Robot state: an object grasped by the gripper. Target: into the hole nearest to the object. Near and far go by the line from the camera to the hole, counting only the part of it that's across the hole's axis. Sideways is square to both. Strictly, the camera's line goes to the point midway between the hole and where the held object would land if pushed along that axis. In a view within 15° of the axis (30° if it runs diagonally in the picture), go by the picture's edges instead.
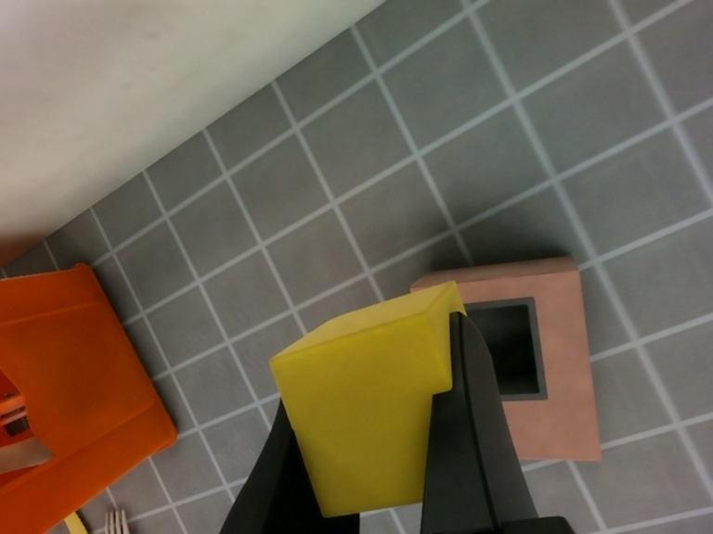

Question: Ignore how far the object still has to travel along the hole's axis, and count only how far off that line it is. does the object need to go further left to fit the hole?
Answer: no
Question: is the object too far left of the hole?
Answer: yes
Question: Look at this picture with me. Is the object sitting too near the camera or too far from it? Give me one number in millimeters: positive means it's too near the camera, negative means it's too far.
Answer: +14.2 mm
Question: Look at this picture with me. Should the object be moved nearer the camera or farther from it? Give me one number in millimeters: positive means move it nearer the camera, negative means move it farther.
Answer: -14.2 mm
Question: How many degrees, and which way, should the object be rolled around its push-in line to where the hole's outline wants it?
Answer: 10.7° clockwise.
